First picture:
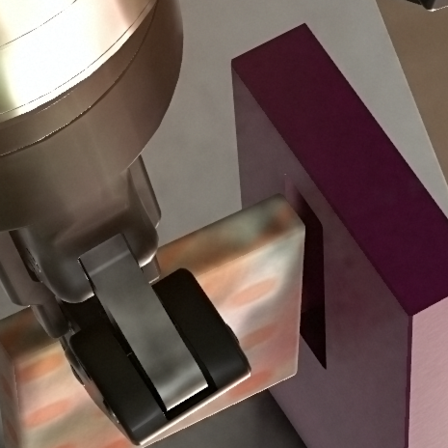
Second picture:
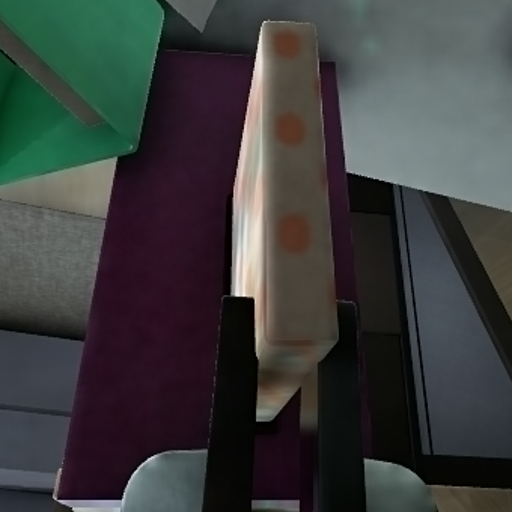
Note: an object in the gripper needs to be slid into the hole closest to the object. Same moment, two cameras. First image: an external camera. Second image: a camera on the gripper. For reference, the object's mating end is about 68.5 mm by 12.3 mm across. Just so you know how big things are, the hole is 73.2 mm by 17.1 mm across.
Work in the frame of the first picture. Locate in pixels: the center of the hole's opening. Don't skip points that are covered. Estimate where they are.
x=306, y=275

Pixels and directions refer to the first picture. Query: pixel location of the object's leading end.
x=290, y=285

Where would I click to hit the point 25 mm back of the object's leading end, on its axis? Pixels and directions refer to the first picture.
x=200, y=330

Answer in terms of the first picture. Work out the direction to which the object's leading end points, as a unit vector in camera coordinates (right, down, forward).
[0.83, -0.43, 0.35]

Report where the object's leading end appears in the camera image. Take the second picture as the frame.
x=251, y=293

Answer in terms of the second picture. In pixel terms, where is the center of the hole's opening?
x=251, y=299

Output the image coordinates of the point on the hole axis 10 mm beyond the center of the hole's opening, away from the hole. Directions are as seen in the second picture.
x=254, y=286

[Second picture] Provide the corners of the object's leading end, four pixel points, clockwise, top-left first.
x=233, y=188, x=270, y=190, x=274, y=422, x=228, y=422

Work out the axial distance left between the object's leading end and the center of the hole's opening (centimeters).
0.46

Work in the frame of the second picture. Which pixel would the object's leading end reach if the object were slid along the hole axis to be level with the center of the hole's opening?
x=250, y=299

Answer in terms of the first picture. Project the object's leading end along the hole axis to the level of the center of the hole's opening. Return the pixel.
x=307, y=276

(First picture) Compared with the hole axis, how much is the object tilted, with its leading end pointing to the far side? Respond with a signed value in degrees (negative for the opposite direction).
+4

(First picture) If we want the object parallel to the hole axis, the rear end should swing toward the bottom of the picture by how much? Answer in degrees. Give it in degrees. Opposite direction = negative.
+1

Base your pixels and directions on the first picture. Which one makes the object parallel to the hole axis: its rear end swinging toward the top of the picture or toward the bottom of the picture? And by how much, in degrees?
1° down

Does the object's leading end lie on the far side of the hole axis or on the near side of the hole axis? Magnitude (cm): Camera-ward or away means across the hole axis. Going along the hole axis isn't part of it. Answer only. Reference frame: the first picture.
0.01 cm to the near side

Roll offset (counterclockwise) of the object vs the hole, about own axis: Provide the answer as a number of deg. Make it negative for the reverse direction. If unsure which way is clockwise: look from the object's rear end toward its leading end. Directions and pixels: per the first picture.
+1
